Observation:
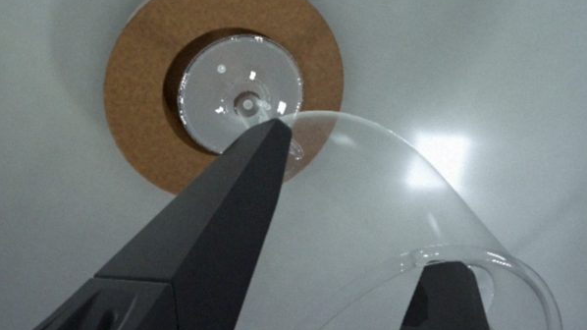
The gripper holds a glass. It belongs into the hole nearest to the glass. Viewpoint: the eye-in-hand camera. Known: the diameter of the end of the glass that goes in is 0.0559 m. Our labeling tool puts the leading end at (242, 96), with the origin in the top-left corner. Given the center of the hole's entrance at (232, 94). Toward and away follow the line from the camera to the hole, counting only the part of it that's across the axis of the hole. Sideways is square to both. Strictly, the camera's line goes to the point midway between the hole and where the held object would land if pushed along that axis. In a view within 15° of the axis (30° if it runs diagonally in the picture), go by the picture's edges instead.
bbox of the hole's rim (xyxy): [161, 27, 297, 156]
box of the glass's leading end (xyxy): [178, 34, 302, 154]
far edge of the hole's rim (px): (259, 148)
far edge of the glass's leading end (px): (267, 146)
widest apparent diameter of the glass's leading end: 127 px
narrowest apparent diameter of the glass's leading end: 118 px
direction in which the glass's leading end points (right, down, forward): [-0.26, -0.22, 0.94]
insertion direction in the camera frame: [-0.25, -0.22, 0.94]
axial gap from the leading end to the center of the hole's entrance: 0.7 mm
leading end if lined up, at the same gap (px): (232, 94)

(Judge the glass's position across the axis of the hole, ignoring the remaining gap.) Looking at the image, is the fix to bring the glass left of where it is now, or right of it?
The fix is to bring it left.

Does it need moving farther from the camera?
No.

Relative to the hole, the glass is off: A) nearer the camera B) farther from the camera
B
